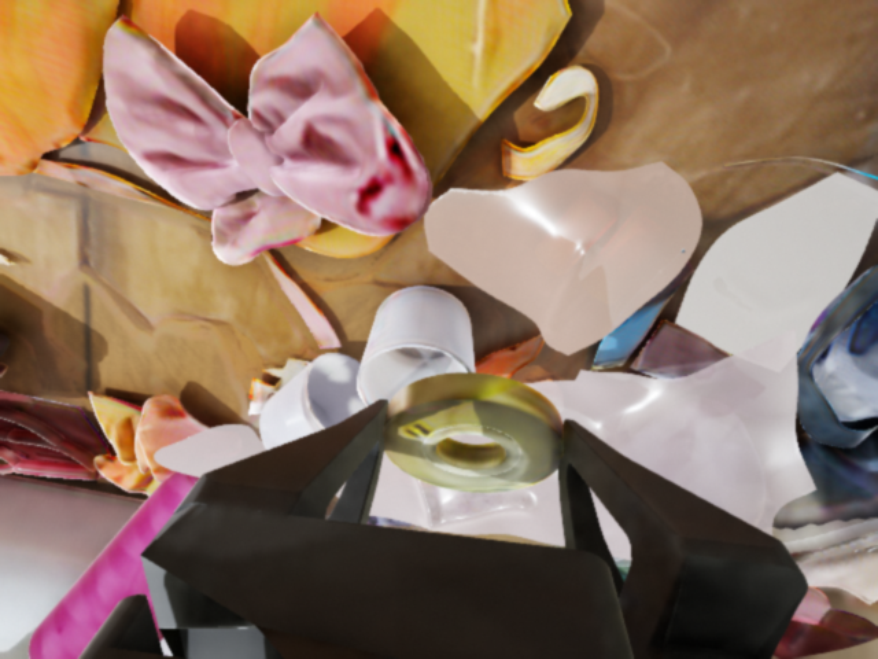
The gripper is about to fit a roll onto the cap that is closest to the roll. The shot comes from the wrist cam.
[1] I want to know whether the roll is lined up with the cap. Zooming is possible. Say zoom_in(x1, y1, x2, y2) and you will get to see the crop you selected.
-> zoom_in(250, 190, 710, 650)
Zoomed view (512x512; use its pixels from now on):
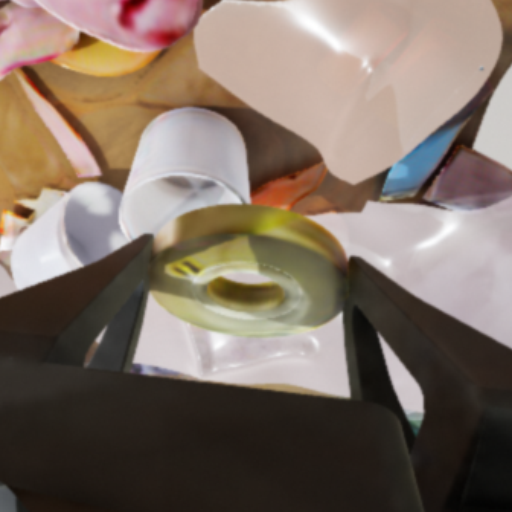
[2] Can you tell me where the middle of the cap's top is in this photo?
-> [185, 222]
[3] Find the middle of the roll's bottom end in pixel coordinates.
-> [247, 263]
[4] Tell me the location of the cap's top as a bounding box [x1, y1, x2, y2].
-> [118, 172, 252, 265]
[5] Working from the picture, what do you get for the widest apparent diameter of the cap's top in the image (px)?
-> 134
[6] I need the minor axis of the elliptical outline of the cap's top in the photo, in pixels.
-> 92
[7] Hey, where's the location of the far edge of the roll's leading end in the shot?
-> [242, 310]
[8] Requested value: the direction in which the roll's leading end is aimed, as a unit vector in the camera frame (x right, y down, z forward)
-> [0.11, -0.73, 0.68]
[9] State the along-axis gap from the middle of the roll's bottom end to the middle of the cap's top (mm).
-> 17.7
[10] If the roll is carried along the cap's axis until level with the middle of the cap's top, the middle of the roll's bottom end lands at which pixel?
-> [247, 219]
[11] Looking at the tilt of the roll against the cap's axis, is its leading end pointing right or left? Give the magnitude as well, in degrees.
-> 3.5° right
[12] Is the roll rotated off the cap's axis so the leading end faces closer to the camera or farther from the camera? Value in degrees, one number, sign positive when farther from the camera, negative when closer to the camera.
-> -6.9
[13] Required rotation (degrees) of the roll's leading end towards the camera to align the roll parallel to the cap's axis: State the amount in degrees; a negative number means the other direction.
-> -6.9
